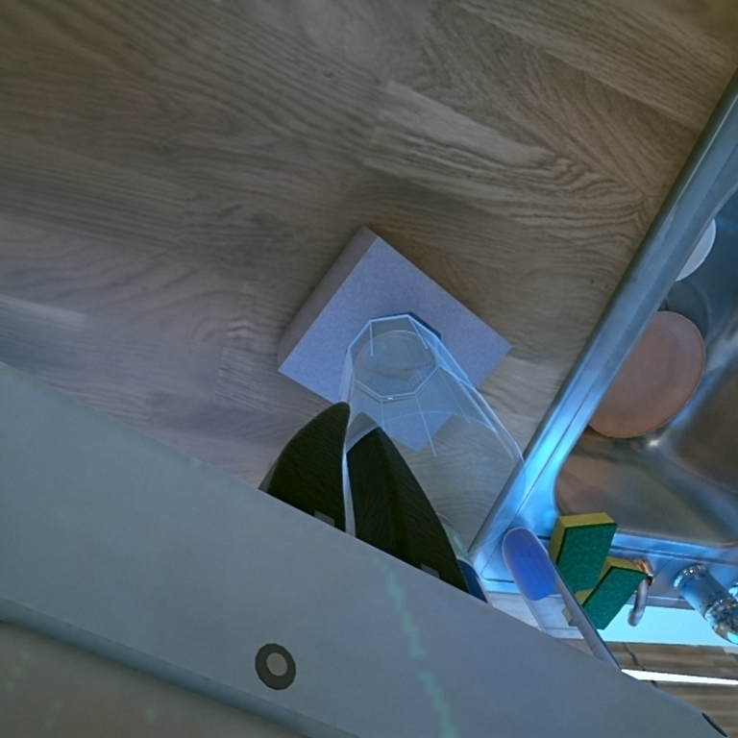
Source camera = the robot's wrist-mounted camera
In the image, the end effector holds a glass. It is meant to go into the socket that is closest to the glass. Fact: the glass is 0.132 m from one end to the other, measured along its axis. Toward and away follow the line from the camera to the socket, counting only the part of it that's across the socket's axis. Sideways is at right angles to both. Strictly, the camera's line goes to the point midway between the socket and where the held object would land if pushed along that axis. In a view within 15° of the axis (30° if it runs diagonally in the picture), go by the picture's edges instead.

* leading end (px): [393, 357]
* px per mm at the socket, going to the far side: 1.3
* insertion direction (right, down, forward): [-0.19, -0.42, 0.89]
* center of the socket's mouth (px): [395, 360]
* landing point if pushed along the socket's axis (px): [392, 355]
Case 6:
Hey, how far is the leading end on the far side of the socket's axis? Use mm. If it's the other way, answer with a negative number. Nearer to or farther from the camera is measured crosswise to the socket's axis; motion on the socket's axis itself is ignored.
-4.6
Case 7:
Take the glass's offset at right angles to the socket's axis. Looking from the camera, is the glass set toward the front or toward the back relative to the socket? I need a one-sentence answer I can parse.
It is set toward the front.
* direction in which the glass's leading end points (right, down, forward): [-0.05, -0.43, 0.90]
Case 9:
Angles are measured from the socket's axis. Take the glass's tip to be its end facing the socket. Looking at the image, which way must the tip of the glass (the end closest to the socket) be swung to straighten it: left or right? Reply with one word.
left
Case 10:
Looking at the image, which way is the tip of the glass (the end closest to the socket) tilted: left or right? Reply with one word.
right
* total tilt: 8°
